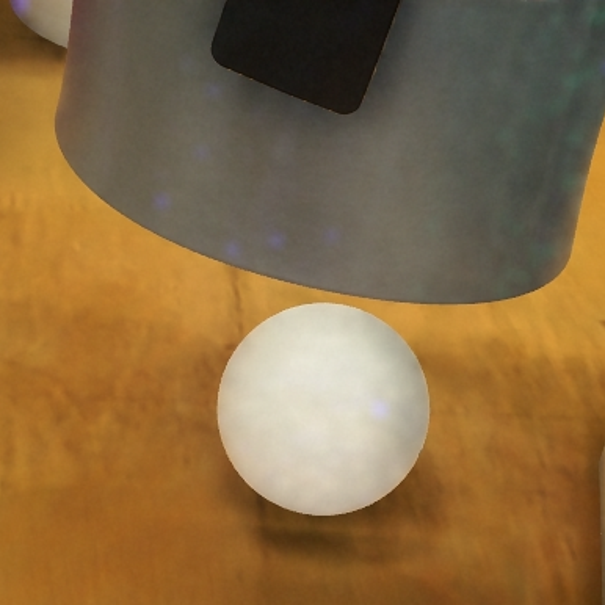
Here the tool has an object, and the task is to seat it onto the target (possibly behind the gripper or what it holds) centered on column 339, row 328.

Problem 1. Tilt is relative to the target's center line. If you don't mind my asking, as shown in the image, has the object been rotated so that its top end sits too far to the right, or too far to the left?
Its top end sits 3° too far to the right.

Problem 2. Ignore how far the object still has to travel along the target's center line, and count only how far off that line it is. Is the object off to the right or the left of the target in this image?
The left

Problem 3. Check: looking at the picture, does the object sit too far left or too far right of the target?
Too far left

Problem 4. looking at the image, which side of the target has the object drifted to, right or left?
left

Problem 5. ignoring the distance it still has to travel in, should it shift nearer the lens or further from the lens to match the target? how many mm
further from the lens, 1.2 mm

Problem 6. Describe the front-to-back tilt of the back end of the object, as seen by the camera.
Leaning away from the camera
